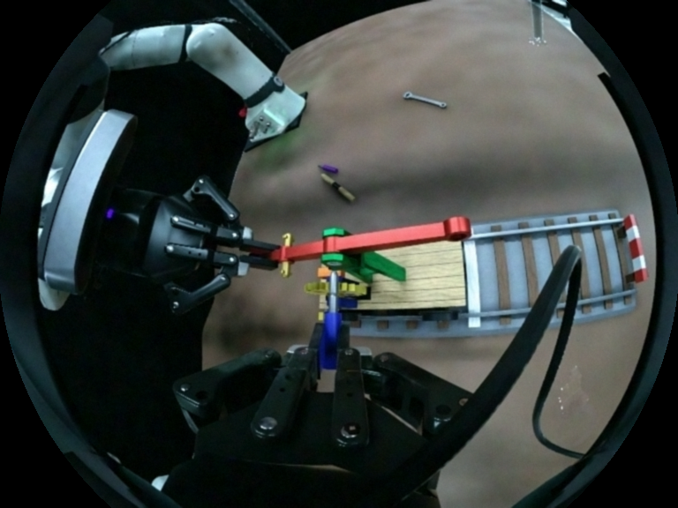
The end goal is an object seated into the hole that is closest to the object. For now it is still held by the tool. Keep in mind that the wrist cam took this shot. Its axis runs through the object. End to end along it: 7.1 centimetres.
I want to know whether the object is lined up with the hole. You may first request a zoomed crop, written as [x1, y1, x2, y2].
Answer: [270, 230, 370, 330]
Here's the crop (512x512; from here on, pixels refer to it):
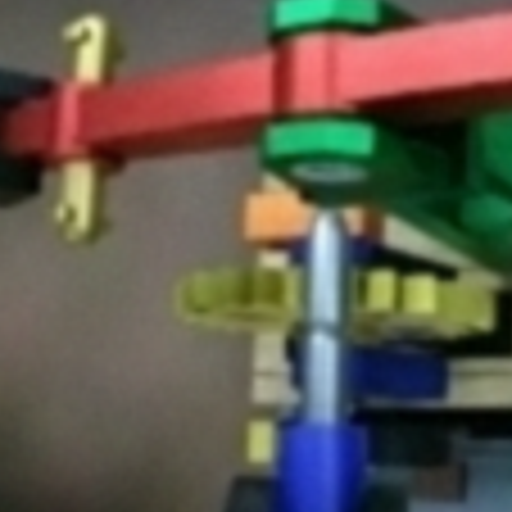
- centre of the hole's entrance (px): [329, 172]
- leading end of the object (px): [329, 214]
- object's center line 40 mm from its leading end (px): [322, 489]
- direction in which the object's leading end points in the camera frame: [0.02, -0.94, 0.35]
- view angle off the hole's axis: 77°
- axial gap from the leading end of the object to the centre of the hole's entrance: 8 mm
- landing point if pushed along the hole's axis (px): [331, 158]

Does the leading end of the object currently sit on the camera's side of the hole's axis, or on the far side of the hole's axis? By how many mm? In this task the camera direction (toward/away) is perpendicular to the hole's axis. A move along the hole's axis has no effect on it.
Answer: Unclear from this view: somewhere between 16 mm to the camera's side and 3 mm to the camera's side. I'd look again from closer, or from another side.

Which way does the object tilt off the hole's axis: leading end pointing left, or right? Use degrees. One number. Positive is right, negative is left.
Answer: -1
